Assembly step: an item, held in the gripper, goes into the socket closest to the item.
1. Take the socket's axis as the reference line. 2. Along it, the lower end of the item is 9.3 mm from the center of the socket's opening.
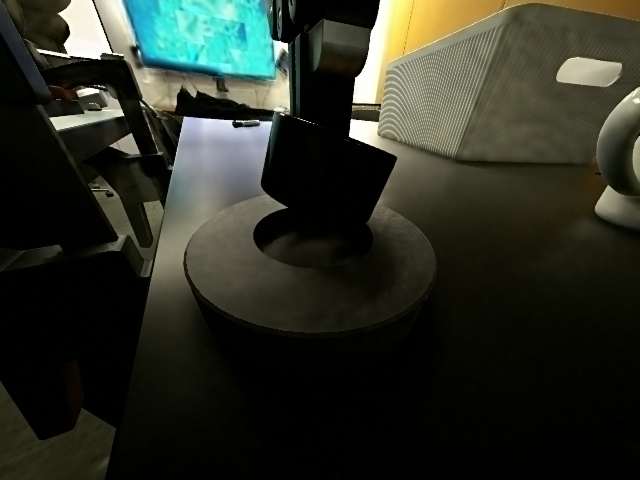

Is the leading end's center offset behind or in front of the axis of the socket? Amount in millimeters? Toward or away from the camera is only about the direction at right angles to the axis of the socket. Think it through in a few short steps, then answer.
Leading end at (316, 198), socket at (314, 229)
Gap along the axis ≈ 9.3 mm
Pushed straight in, it lands at (316, 218)
Its miss has a component of 10.9 px away from the viewer
Scale that way ≈ 1.11 px/mm
Offset = 10.9 / 1.11 = 9.8 mm
Answer: behind, 9.8 mm
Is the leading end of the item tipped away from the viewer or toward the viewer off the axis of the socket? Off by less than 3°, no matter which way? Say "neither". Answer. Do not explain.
toward
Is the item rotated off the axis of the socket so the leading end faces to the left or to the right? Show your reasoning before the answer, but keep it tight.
Leading end at (316, 198)
20 mm back along its center line: (332, 150)
If it were straight, that would be at (318, 148)
The difference has a component of 14.0 px to the right
At about 2.63 px/mm, that's 14.0 / 2.63 = 5.3 mm
Its tail end leans asin(5.3 / 20) = 15° that way, so its leading end points to the left
Answer: left
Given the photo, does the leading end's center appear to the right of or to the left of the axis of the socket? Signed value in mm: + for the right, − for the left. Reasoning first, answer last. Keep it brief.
Leading end at (316, 198), socket at (314, 229)
Gap along the axis ≈ 9.3 mm
Pushed straight in, it lands at (316, 218)
Its miss has a component of 1.6 px to the right
Scale that way ≈ 2.3 px/mm
Offset = 1.6 / 2.3 = 0.7 mm
Answer: 0.7
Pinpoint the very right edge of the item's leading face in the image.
(367, 215)
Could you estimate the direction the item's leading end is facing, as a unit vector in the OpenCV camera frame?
[-0.31, 0.84, 0.44]
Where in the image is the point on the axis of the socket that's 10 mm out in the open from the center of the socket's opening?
(314, 206)
